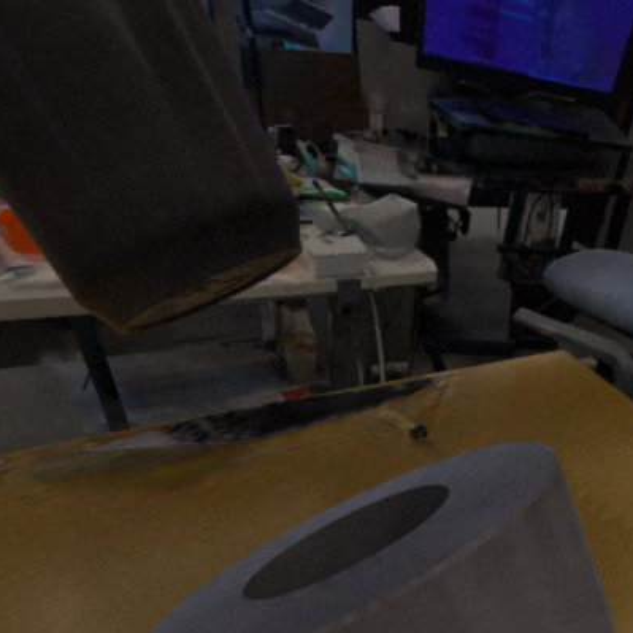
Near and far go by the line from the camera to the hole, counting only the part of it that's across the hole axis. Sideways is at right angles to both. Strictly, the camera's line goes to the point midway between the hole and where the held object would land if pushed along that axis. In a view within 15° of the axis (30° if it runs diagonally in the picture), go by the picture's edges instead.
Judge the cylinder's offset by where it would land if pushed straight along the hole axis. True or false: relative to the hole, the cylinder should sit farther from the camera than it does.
False
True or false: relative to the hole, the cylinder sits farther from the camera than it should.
True
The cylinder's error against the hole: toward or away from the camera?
Away
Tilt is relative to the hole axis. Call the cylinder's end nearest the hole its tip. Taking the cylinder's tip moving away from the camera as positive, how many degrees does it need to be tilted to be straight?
-5°
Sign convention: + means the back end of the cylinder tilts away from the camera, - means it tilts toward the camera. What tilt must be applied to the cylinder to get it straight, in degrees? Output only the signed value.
+5
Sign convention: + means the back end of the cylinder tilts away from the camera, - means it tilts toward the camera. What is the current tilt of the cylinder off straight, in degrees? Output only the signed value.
-5
